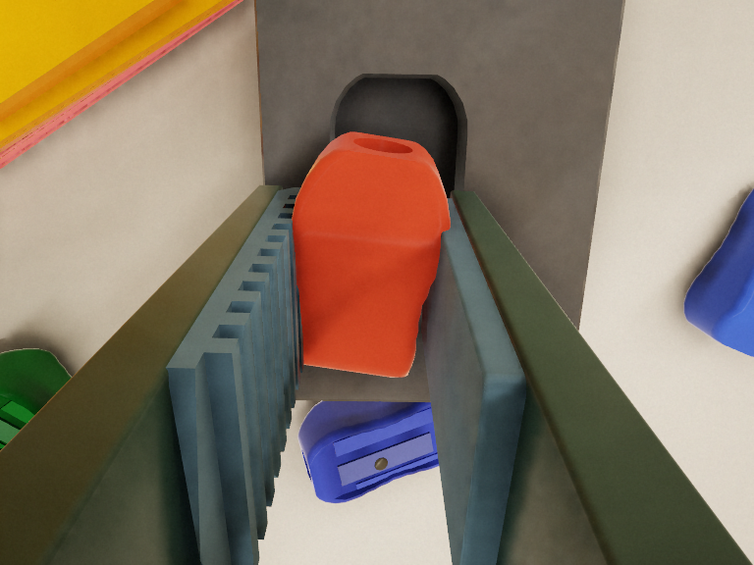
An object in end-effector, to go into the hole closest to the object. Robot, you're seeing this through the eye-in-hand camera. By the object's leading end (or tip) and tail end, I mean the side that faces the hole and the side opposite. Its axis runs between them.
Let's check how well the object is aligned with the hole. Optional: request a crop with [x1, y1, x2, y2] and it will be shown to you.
[180, 0, 650, 470]
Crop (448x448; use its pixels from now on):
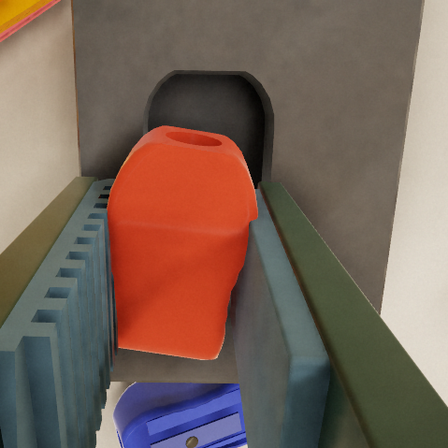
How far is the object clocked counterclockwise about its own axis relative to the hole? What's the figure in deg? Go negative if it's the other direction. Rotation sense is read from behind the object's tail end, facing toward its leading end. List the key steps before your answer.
Across its leading end, its midline runs from [119, 226] to [235, 244]
Matched to the hole, that would run from [119, 234] to [236, 236]
So it's rolled about 8° clockwise
Answer: -8
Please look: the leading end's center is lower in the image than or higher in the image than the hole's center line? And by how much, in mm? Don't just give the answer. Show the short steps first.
Leading end at [178, 235], hole at [207, 185]
Gap along the axis ≈ 6.5 mm
Pushed straight in, it lands at [178, 226]
Its miss has a component of 41.0 px down in the image
Scale that way ≈ 5.66 px/mm
Offset = 41.0 / 5.66 = 7.2 mm
Answer: 7.2 mm lower
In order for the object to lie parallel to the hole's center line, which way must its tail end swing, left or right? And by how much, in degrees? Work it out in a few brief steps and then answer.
Leading end at [178, 235]
10 mm back along its center line: [174, 260]
If it were straight, that would be at [176, 252]
The difference has a component of 1.9 px left
At about 6.81 px/mm, that's 1.9 / 6.81 = 0.3 mm
Its tail end leans asin(0.3 / 10) = 2° that way, so its leading end points right
Answer: 2° right
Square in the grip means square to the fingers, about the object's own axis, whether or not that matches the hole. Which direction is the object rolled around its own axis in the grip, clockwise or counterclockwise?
Clockwise
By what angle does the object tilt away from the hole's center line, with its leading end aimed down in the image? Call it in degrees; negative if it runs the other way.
-7
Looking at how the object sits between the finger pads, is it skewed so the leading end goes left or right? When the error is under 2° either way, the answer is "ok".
ok
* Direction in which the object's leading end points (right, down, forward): [0.03, -0.42, 0.91]
